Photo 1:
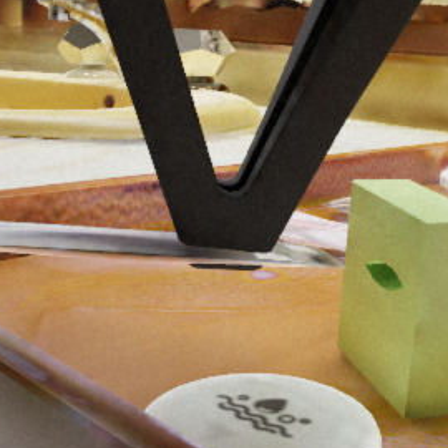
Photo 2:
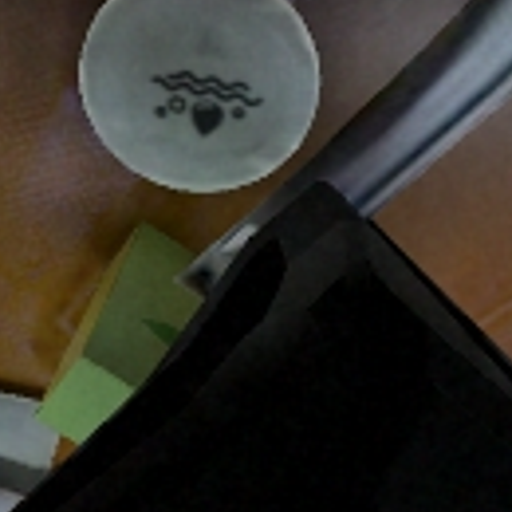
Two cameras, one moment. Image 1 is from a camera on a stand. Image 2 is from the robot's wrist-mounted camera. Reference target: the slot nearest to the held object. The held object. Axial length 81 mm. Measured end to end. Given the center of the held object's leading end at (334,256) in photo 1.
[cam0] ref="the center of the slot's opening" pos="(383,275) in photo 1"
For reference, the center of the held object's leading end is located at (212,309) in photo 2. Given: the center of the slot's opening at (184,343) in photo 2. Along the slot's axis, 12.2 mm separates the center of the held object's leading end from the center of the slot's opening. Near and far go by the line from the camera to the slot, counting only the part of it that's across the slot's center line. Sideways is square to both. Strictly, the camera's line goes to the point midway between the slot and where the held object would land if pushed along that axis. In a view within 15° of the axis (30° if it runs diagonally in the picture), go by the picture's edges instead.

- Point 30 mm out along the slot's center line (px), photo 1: (246,283)
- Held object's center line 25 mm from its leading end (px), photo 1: (211,249)
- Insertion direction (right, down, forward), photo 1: [0.94, -0.05, 0.34]
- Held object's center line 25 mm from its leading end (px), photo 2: (314,214)
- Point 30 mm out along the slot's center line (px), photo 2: (284,219)
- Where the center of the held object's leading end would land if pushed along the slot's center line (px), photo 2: (172,359)
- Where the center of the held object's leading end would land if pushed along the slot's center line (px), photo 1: (388,254)

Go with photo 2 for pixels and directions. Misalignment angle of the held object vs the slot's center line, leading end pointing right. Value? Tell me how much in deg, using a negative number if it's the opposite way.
-7

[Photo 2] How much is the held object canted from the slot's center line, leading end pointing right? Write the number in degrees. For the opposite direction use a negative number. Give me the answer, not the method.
-7

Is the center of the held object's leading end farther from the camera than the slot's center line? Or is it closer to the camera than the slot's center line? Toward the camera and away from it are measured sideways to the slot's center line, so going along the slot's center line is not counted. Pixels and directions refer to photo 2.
Closer

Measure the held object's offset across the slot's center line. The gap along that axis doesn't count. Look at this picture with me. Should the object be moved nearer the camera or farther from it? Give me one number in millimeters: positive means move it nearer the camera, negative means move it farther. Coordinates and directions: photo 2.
-5.2 mm

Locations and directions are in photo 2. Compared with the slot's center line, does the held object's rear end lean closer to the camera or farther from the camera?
Closer

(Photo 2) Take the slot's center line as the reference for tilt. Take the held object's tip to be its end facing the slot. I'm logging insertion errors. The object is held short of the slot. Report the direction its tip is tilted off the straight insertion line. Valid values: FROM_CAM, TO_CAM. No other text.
FROM_CAM

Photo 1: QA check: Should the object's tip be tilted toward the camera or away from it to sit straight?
The tip should be tilted 4° away from the camera.

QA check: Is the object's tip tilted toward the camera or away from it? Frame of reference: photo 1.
The tip is tilted 4° toward the camera.

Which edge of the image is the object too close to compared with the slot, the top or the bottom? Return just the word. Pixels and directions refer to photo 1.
top
